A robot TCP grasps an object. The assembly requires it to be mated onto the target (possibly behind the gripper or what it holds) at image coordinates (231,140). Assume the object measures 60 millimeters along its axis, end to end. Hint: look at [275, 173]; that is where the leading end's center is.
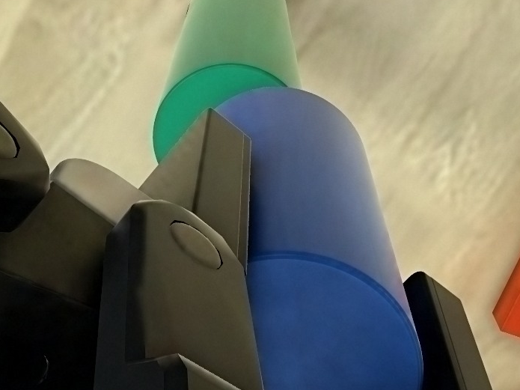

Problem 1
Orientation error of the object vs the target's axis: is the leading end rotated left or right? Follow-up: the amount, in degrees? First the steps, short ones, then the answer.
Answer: Leading end at [275, 173]
50 mm back along its center line: [281, 333]
If it were straight, that would be at [285, 333]
The difference has a component of 4.4 px left
At about 8.82 px/mm, that's 4.4 / 8.82 = 0.5 mm
Its rear end leans asin(0.5 / 50) = 1° that way, so its leading end points right
=> Right, 1°
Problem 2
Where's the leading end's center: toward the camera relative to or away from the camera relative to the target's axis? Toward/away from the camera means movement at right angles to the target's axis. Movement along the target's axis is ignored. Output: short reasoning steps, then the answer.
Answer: Leading end at [275, 173], target at [231, 140]
Gap along the axis ≈ 25.6 mm
Pushed straight on, it lands at [272, 122]
Its miss has a component of 17.8 px toward the camera
Scale that way ≈ 5.09 px/mm
Offset = 17.8 / 5.09 = 3.5 mm
=> Toward
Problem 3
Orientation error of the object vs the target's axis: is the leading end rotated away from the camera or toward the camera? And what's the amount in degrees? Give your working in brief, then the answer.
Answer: If it were straight, the object would be seen about 21° from end-on
It's seen about 21° from end-on
Its rear end leans 21 - 21 = 0°
=> 0°
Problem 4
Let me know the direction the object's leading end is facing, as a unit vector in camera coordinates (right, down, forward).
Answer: [0.04, -0.34, 0.94]
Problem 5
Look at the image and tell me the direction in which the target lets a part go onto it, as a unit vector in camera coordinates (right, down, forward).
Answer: [0.03, -0.34, 0.94]
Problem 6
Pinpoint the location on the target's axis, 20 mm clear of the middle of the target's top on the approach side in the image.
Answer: [228, 180]
